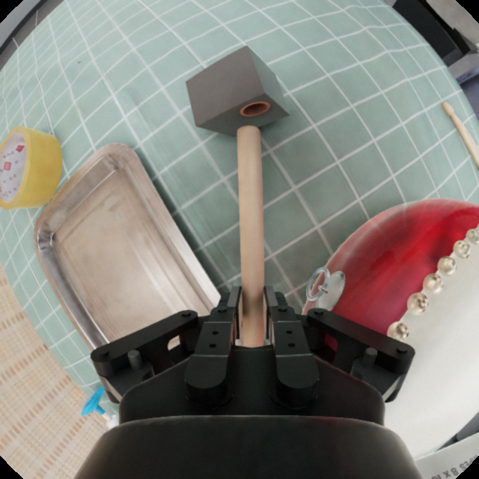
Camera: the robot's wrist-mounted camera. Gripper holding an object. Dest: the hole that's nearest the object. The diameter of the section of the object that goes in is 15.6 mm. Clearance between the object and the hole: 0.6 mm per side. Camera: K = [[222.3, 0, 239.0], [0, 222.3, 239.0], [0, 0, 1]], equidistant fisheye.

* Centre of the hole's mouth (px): (255, 109)
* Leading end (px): (248, 128)
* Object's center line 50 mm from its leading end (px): (251, 200)
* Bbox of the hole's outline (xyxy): [242, 103, 267, 114]
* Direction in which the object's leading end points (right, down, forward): [-0.03, -0.99, -0.13]
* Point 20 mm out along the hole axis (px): (263, 135)
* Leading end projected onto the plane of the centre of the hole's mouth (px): (244, 114)
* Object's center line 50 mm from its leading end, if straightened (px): (267, 198)

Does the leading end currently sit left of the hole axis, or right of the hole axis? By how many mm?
Left, 8.1 mm

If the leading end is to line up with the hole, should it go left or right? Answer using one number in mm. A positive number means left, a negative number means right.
-8.1

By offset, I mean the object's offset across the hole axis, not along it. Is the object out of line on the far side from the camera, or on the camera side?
On the far side from the camera, 4.4 mm.

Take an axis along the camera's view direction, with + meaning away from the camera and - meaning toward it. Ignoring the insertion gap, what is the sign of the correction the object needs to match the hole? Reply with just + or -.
-
